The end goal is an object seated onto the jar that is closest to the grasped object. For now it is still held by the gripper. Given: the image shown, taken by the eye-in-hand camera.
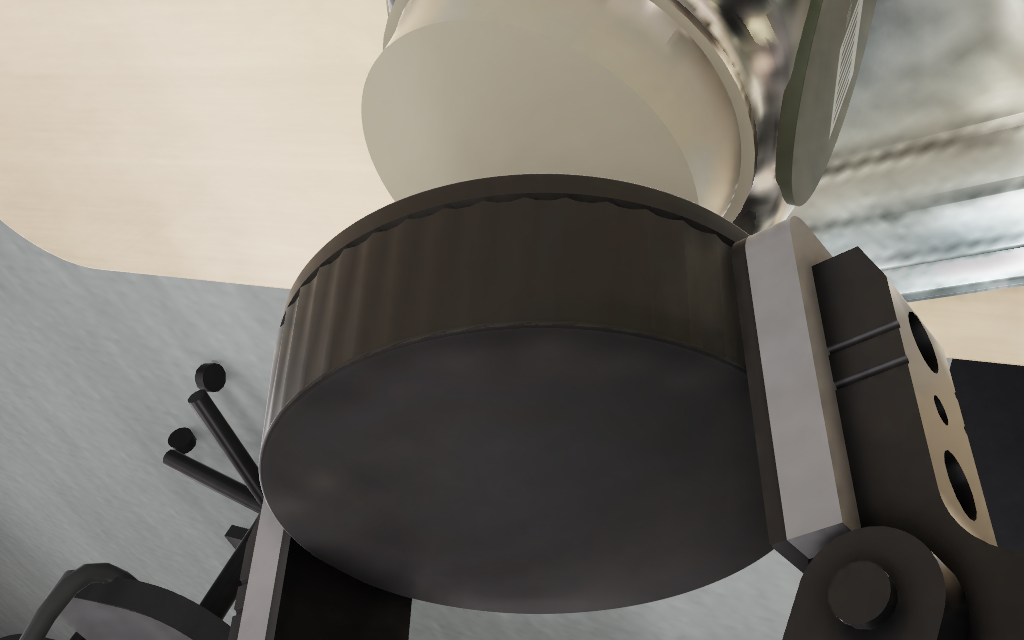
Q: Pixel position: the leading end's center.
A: (540, 357)
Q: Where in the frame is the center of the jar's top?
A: (523, 178)
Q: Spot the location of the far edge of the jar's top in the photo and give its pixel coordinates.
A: (474, 273)
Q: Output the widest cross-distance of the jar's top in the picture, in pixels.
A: 370 px
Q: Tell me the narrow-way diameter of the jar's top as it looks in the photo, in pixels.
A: 243 px
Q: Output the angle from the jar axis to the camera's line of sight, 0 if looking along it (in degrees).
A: 50°
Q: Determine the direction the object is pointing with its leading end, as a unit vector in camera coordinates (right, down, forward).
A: [0.01, -0.78, 0.62]
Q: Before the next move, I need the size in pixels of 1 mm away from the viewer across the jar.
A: 4.4
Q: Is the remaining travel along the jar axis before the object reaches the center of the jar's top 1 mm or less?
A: no
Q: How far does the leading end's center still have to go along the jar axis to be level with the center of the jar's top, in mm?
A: 34.7 mm
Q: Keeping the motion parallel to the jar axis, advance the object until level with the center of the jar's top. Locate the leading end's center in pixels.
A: (639, 174)
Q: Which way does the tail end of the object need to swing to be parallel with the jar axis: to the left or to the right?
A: left
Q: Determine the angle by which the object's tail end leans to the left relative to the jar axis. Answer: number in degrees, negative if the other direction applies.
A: -22
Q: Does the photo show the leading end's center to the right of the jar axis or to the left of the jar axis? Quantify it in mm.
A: right, 14.2 mm
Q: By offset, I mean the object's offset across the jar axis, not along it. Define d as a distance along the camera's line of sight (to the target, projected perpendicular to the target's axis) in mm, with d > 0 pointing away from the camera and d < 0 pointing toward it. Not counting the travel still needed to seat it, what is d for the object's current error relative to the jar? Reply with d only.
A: -13.3
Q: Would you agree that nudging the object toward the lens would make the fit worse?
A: Yes
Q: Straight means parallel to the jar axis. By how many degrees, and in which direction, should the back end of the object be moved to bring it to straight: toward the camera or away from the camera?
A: 9°, away from the camera
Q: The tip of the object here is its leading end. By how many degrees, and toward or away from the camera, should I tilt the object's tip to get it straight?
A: 9 degrees, toward the camera.
